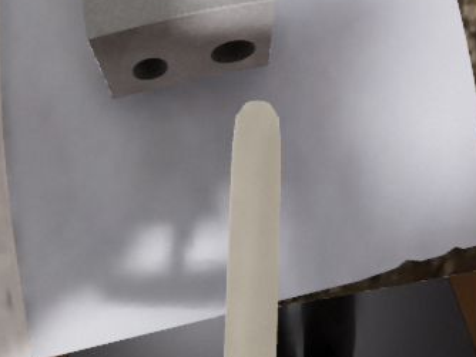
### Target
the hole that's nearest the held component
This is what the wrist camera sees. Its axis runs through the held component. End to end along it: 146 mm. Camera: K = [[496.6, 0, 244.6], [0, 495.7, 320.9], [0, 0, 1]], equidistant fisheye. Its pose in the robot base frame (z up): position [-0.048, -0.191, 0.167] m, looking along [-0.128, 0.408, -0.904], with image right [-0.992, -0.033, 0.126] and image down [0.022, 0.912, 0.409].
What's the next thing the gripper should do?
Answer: Tilt the held component's tail end 15° right and 3° away from the camera, pivoting on its leading end. Shift the held component 2 mm left and 1 mm toward the camera. Then push it straight in.
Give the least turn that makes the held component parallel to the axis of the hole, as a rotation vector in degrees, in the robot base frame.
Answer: [1, -8, 13]
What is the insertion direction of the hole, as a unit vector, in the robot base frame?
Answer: [0.20, -0.83, -0.53]
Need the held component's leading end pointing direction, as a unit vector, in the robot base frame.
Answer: [-0.07, -0.85, -0.52]
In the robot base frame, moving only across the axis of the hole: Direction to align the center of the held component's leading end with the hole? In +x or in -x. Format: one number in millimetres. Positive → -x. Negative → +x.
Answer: -2
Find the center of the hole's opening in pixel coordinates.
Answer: (233, 51)
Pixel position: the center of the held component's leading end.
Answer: (257, 105)
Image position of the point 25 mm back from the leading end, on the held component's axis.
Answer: (255, 190)
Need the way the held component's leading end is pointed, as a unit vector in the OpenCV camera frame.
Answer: [0.03, -0.99, 0.13]
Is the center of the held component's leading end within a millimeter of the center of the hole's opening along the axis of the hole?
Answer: No
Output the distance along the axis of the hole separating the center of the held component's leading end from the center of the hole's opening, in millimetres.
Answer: 19 mm
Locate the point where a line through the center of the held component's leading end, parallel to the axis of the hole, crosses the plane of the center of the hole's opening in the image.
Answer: (241, 51)
